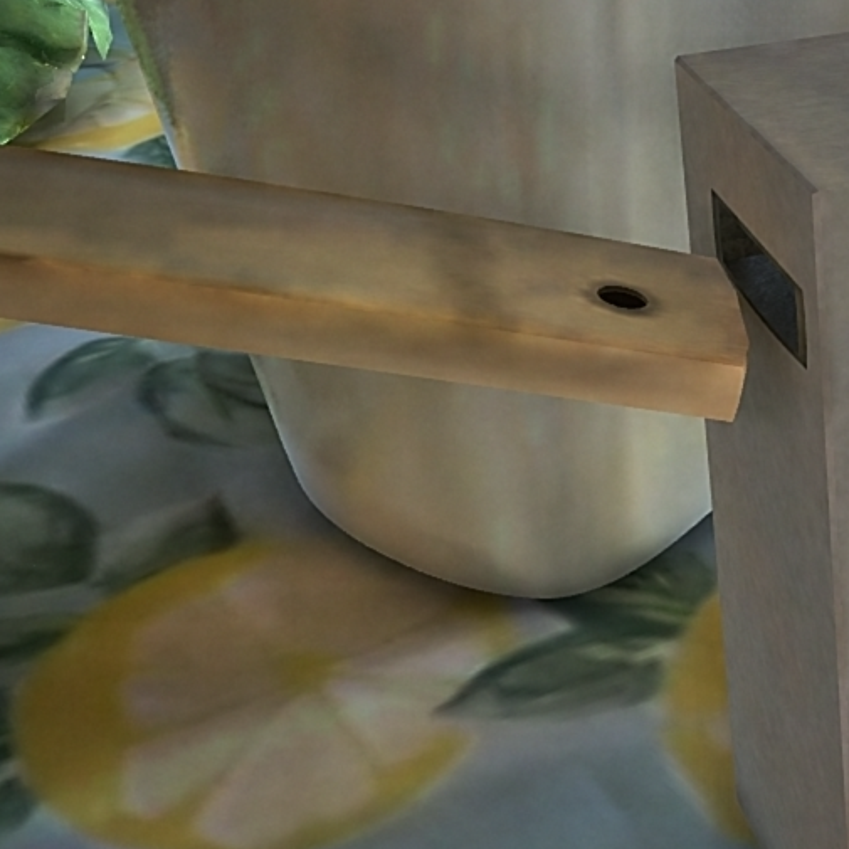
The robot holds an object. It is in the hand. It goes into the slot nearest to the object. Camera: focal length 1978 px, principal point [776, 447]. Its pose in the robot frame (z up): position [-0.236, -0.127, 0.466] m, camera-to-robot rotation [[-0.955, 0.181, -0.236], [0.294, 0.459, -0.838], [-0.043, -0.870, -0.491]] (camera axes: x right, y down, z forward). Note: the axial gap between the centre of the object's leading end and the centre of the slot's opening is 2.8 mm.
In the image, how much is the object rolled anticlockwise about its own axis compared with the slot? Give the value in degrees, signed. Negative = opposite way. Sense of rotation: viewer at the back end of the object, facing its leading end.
-5
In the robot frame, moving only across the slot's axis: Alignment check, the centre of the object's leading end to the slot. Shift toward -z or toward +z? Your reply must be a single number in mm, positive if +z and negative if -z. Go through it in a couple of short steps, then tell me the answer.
Move toward the bottom of the picture ≈ -6.1 mm, along [0.00, 0.44, -0.90]
Move away from the viewer ≈ 0.0 mm, along [0.00, -0.90, -0.44]
z: -6.1 × -0.9 + 0.0 × -0.44 = 5.5 mm
=> 5.5
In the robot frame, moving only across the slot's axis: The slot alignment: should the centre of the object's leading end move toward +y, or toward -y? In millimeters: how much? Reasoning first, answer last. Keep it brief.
Move toward the bottom of the picture ≈ -6.1 mm, along [0.00, 0.44, -0.90]
Move away from the viewer ≈ 0.0 mm, along [0.00, -0.90, -0.44]
y: -6.1 × 0.44 + 0.0 × -0.9 = -2.7 mm
=> 2.7 mm -y
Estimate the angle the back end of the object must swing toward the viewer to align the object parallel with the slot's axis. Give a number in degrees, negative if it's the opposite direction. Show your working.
If it were straight, the object would be seen about 77° from end-on
It's seen about 78° from end-on
Its back end leans 78 - 77 = 1° away from the viewer, so its leading end points toward the viewer
=> 1
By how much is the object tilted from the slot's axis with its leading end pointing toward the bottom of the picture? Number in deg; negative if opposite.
18
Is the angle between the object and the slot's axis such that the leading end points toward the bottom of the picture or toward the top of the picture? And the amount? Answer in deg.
18° down
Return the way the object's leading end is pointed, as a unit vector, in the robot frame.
[-0.95, 0.16, -0.27]
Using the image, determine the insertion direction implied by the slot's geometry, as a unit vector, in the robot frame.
[-1.00, 0.00, 0.00]
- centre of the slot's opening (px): [756, 276]
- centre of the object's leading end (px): [740, 340]
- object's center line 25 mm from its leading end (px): [494, 302]
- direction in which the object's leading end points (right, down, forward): [0.96, 0.14, 0.23]
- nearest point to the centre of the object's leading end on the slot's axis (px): [729, 281]
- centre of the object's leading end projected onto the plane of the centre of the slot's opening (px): [766, 335]
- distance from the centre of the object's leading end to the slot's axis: 6.1 mm
